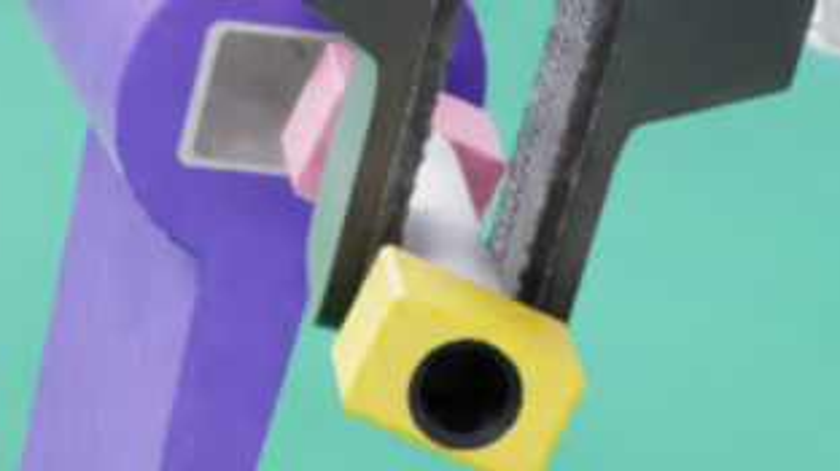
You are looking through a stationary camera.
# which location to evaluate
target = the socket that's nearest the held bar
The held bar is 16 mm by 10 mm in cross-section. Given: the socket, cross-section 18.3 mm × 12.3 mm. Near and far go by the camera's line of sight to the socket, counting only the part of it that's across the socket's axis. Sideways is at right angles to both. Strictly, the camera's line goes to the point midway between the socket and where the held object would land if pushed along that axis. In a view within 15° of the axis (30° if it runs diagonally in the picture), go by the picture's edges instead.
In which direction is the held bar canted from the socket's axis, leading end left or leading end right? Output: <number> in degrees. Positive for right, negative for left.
4
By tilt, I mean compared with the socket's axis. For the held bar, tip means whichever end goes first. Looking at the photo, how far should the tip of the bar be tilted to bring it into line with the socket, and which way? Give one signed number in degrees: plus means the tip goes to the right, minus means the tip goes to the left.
-4°
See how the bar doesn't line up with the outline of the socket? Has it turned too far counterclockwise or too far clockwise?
clockwise
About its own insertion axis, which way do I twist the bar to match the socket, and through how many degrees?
Counterclockwise, through 14 degrees.
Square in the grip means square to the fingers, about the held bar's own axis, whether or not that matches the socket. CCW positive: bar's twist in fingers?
-12°
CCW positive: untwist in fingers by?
+12°
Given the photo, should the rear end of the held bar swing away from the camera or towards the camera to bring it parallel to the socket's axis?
away
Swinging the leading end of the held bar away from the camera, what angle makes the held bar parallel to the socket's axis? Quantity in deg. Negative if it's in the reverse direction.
-17
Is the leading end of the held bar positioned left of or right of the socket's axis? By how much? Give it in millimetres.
right, 5 mm
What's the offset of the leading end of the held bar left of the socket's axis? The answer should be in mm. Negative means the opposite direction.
-5
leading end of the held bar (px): (386, 127)
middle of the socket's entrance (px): (304, 104)
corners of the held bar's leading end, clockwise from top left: (327, 38), (494, 113), (443, 215), (277, 140)
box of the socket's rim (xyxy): [189, 29, 418, 177]
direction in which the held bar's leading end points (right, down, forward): [-0.02, -0.30, 0.95]
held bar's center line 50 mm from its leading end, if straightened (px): (563, 389)
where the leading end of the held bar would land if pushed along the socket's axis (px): (361, 90)
